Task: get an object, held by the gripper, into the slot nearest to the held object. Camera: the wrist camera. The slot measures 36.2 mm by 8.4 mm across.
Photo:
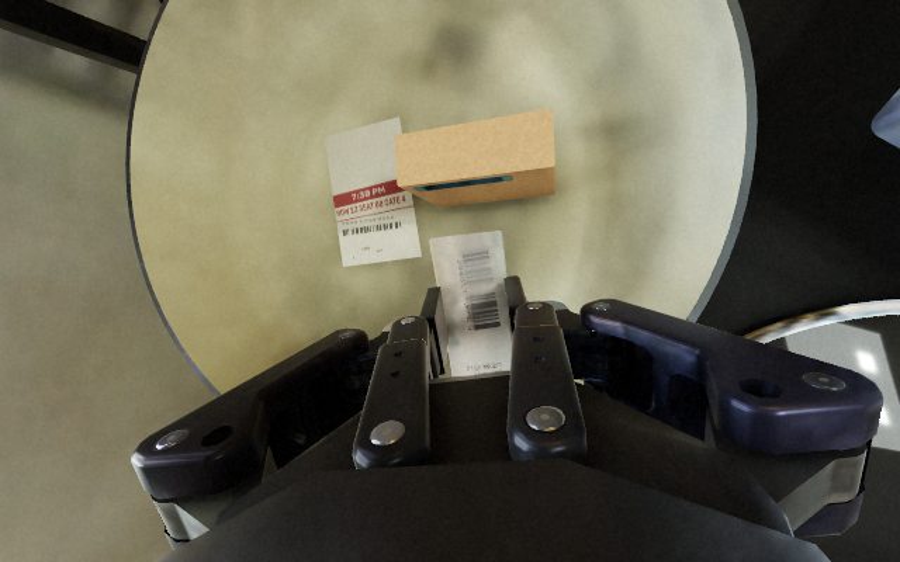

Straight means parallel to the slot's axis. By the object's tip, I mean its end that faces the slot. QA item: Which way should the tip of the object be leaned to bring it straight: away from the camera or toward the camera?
The tip should be leaned 6° away from the camera.
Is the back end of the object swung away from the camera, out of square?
Yes
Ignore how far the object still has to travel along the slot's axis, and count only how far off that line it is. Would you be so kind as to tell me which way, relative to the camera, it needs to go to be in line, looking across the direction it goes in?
Away from the camera
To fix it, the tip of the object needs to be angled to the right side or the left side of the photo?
It needs to be angled to the right side.
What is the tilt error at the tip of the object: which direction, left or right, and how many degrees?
Left, 4°
